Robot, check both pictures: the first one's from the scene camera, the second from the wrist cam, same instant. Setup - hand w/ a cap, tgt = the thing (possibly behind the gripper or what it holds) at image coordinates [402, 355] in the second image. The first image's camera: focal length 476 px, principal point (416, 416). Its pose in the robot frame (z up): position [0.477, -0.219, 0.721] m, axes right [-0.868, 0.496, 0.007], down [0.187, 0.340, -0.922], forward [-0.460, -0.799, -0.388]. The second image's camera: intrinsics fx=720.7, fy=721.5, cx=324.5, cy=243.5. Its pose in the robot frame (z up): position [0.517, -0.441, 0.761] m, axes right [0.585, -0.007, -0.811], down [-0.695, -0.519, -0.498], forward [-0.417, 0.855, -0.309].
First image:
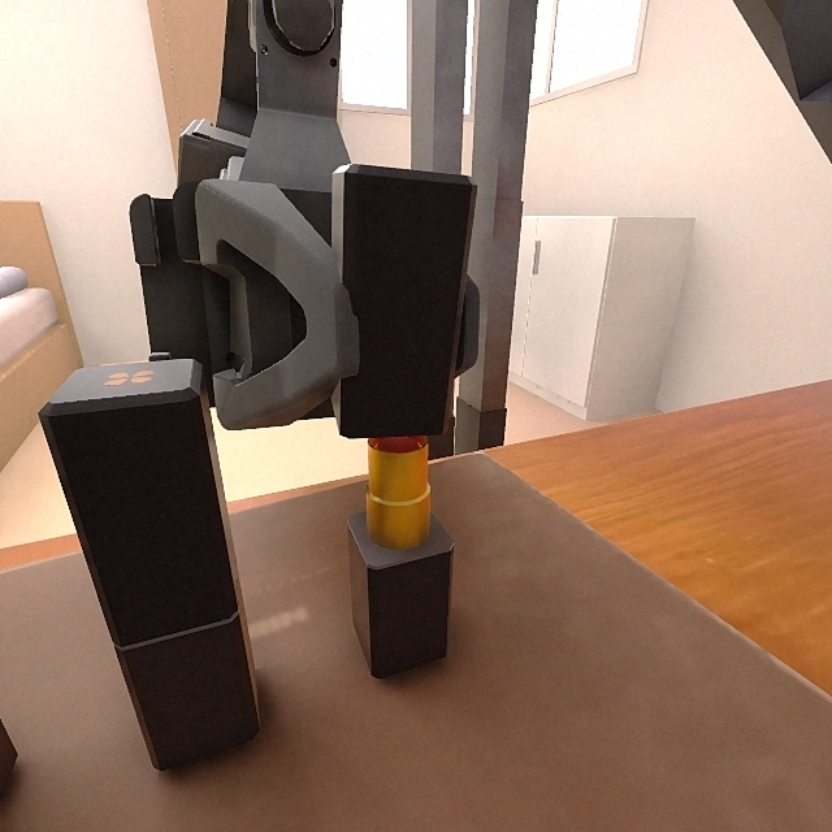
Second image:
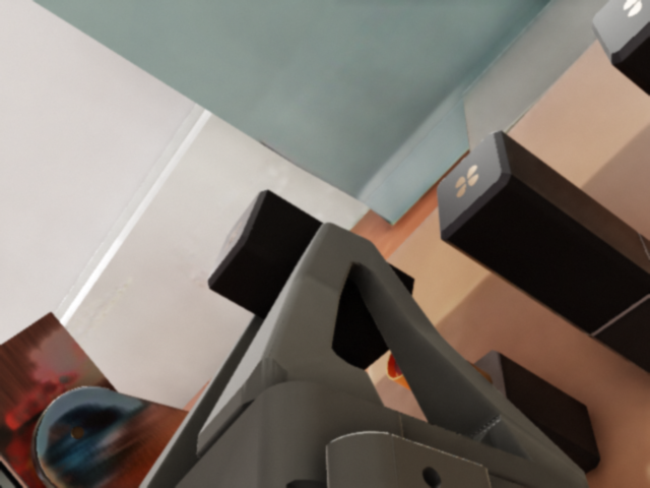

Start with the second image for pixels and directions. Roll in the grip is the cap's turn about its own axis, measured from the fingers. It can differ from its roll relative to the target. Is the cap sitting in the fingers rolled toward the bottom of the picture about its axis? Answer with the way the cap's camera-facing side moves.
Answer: Yes
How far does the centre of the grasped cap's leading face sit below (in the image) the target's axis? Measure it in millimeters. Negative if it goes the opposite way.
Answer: -4.5
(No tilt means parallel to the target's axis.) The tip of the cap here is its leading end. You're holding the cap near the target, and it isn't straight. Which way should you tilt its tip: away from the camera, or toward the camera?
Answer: away
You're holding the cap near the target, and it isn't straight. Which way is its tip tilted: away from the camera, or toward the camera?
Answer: toward
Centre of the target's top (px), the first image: (397, 440)
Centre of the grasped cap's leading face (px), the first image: (386, 413)
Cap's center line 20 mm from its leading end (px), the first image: (392, 315)
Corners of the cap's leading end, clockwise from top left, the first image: (329, 394), (422, 392), (450, 434), (340, 439)
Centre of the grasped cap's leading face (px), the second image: (386, 325)
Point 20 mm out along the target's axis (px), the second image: (338, 318)
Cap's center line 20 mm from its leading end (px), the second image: (318, 285)
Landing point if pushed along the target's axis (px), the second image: (411, 339)
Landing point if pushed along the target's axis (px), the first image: (386, 448)
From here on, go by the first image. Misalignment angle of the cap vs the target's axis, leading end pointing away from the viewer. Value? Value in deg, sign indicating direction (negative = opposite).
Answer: +2.6
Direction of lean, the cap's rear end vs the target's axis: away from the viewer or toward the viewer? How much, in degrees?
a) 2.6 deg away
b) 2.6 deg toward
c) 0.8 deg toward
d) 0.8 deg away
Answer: b
